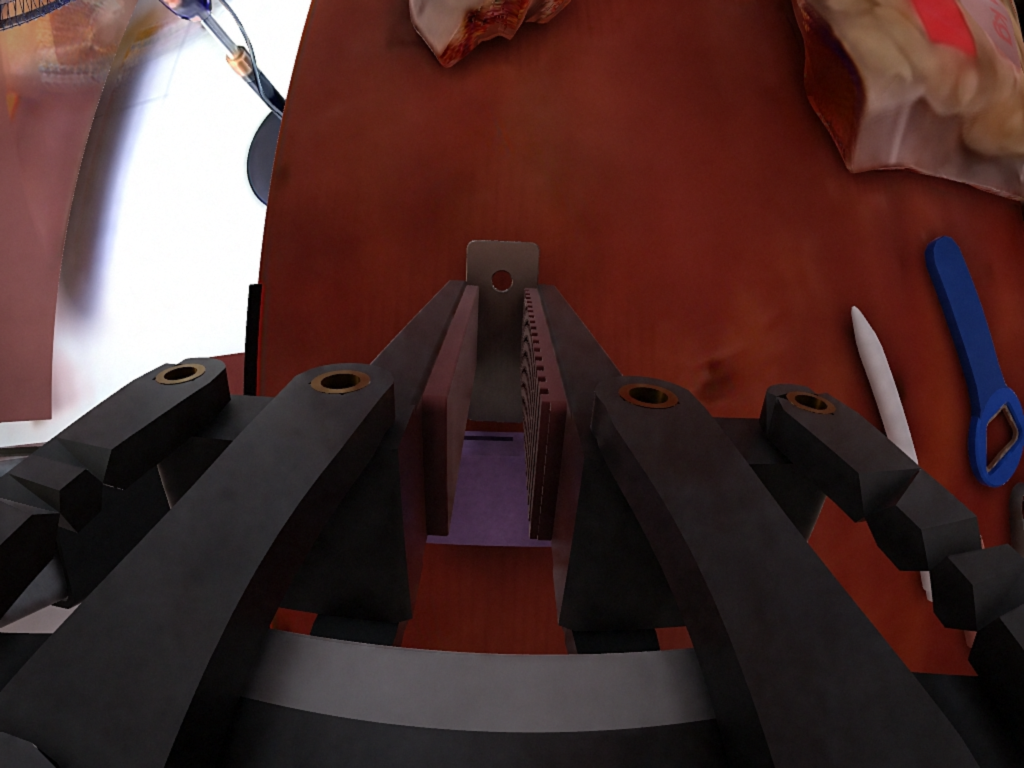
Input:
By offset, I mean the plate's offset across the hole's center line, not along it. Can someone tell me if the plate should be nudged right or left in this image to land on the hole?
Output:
It should be nudged left.
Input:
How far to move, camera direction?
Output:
3 mm toward the camera.
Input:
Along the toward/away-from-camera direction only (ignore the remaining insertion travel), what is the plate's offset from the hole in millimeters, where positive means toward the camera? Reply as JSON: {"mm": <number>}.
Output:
{"mm": -3}
